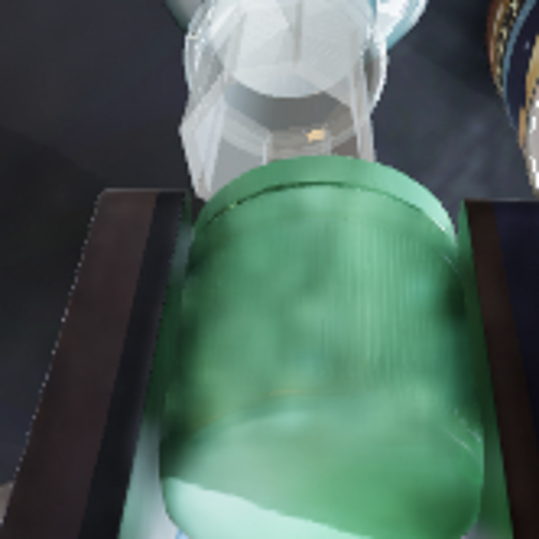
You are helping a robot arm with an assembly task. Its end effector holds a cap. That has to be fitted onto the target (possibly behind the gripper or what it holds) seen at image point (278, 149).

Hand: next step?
Tilt the cap's tail end 12° toward the viewer, pivoting on its leading end. Move the cap 5 mm to the left and 4 mm toward the viewer. Then push it straight on.

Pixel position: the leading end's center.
[323, 252]

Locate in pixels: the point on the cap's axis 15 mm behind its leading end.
[322, 401]

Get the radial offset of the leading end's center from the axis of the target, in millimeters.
6
